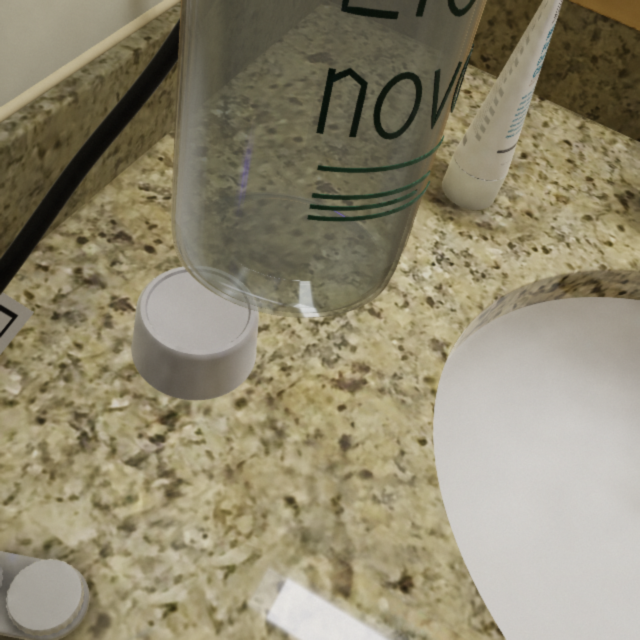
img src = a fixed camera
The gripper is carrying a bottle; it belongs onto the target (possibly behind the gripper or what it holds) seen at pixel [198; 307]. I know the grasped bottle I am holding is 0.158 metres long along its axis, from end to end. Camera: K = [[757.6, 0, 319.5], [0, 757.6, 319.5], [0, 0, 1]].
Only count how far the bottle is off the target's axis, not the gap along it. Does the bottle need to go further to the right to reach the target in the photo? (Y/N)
N
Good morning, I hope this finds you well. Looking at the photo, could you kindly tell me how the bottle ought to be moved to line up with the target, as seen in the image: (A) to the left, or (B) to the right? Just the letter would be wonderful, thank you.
A
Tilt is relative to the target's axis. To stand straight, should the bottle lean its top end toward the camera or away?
toward
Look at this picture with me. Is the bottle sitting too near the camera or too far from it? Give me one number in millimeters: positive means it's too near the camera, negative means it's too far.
+3 mm
